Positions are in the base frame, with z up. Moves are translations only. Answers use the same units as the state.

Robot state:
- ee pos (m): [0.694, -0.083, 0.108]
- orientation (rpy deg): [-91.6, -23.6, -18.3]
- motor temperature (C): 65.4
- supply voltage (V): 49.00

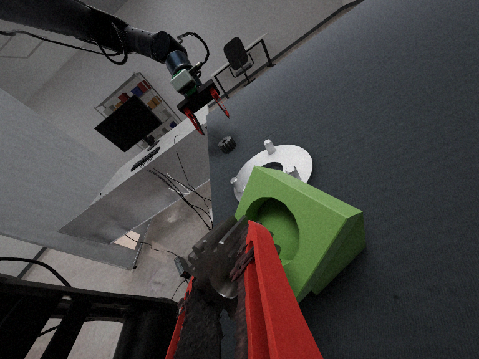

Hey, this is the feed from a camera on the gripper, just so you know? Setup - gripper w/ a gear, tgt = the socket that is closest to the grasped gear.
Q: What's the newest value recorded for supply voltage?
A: 49.00 V
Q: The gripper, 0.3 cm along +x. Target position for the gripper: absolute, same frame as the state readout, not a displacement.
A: [0.697, -0.083, 0.108]
